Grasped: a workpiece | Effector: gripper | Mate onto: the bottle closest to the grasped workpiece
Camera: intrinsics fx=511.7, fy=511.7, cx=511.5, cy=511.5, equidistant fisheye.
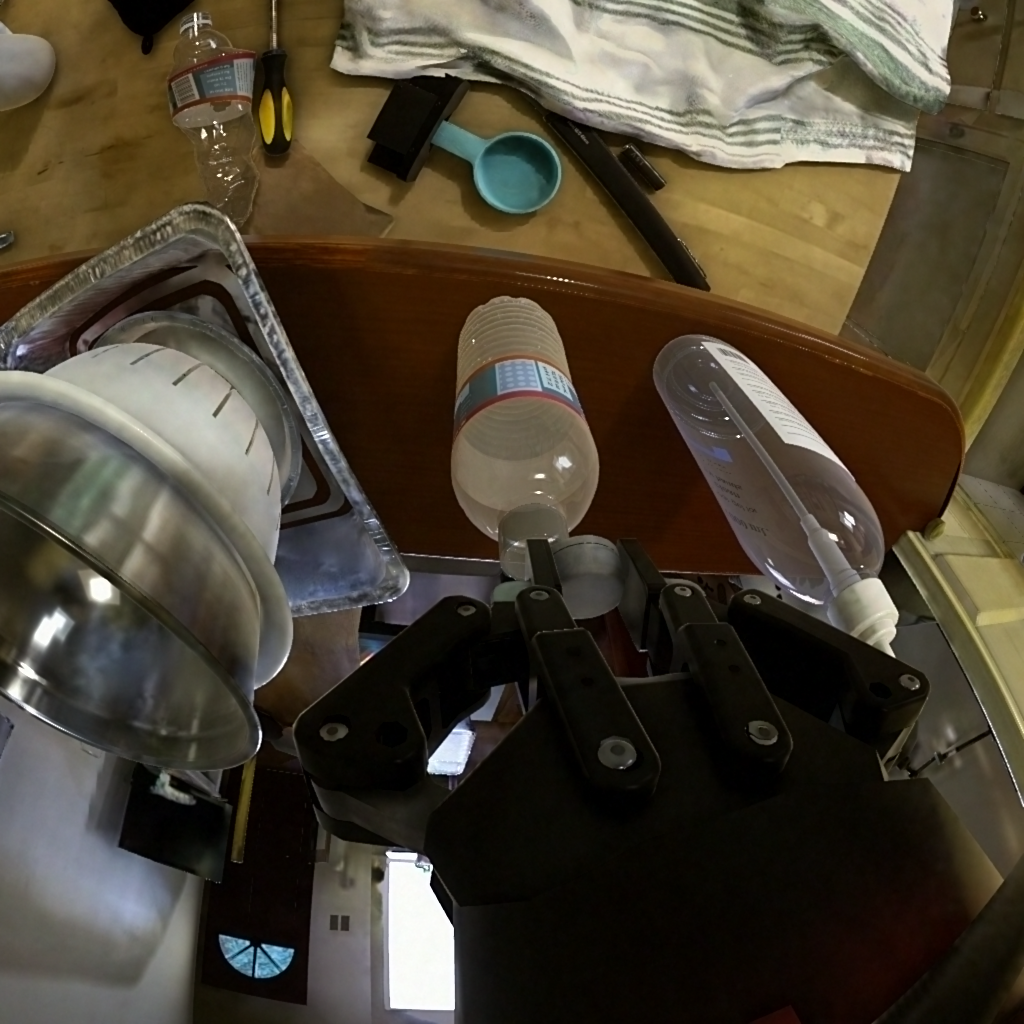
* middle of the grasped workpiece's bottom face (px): x=580, y=561
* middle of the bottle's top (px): x=536, y=559
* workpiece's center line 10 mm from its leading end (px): x=584, y=584
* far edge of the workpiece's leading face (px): x=582, y=585
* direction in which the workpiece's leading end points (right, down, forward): [-0.06, -0.68, 0.73]
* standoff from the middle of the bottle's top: 8 mm
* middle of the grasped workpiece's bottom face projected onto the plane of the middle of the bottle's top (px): x=576, y=543

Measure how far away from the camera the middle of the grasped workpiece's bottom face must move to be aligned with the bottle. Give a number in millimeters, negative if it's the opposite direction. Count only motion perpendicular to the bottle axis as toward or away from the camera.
5

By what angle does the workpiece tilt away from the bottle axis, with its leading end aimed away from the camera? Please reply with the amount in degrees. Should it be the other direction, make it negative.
-1

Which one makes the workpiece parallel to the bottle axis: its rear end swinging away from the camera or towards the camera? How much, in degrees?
1° towards
